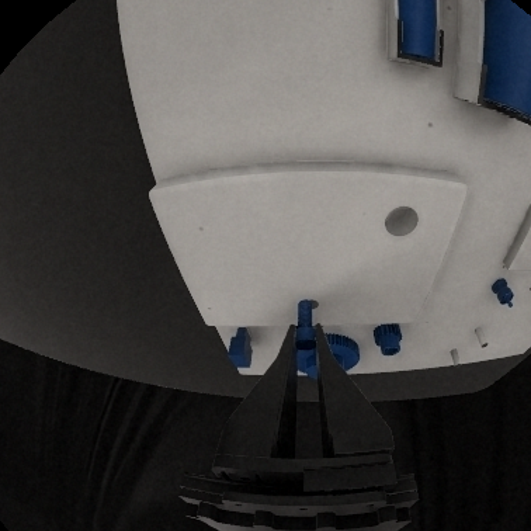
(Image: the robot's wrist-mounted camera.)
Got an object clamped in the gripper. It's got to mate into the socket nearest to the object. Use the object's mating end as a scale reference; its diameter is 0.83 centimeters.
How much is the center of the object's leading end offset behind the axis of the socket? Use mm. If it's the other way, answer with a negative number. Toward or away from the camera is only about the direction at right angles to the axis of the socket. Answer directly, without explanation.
-1.7

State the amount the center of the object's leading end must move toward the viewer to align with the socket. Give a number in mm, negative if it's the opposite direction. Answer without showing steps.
-1.7

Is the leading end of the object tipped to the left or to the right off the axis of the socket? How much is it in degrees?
Left, 0.2°

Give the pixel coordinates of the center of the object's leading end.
[305, 303]

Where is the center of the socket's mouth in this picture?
[311, 304]

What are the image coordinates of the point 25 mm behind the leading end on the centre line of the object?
[305, 339]

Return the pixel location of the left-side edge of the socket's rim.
[303, 304]

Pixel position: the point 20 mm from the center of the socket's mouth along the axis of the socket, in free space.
[312, 332]

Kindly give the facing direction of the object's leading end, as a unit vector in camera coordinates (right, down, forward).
[0.02, -0.77, 0.64]

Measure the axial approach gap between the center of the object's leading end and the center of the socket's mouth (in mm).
0.6 mm

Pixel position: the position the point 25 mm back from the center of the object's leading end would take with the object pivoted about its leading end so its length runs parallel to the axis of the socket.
[305, 338]

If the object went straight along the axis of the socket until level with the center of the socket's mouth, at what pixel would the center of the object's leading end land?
[305, 303]

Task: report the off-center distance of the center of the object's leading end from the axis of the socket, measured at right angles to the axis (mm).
4.2 mm
